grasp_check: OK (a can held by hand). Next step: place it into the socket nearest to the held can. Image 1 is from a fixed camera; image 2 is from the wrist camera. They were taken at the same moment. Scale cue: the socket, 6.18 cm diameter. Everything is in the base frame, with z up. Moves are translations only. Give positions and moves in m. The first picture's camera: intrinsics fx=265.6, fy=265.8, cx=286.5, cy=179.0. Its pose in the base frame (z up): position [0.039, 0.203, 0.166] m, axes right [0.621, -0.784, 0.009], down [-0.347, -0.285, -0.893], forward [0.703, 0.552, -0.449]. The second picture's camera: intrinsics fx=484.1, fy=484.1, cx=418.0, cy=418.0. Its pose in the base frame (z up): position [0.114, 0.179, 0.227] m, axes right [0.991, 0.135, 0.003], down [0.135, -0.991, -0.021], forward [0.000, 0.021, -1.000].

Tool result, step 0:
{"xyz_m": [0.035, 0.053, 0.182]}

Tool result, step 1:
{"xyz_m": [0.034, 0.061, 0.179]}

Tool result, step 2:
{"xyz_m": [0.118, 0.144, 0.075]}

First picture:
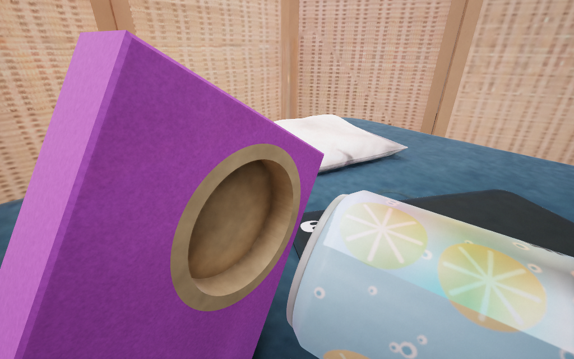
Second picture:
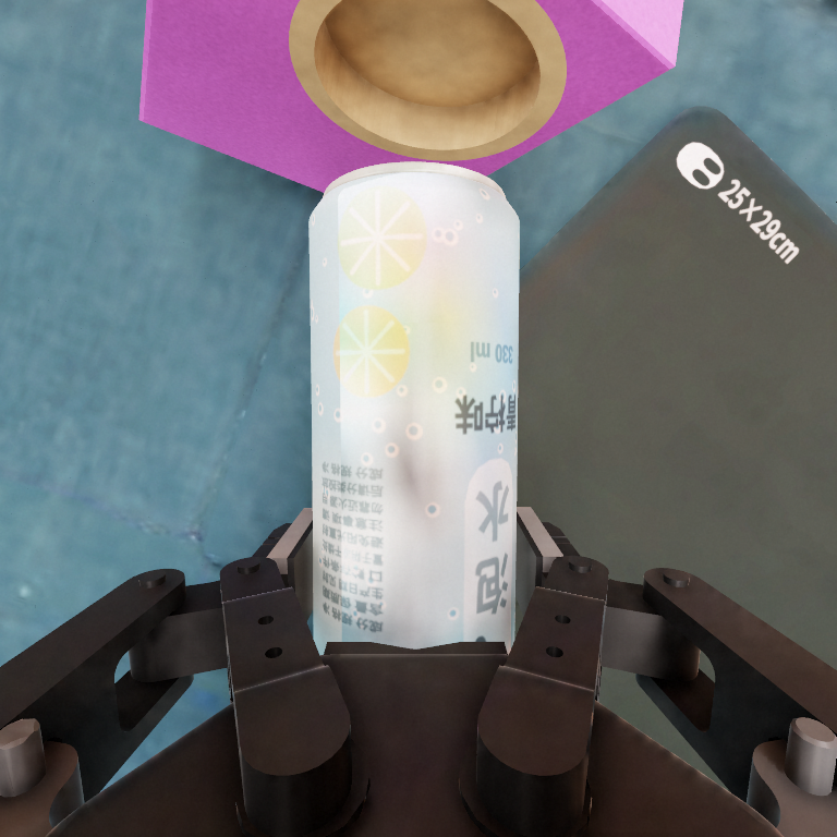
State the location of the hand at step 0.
[0.035, 0.053, 0.182]
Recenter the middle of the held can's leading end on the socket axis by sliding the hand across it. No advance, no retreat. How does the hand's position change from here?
[-0.001, 0.000, -0.003]
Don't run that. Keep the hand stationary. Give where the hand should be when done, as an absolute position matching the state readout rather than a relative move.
[0.118, 0.144, 0.075]
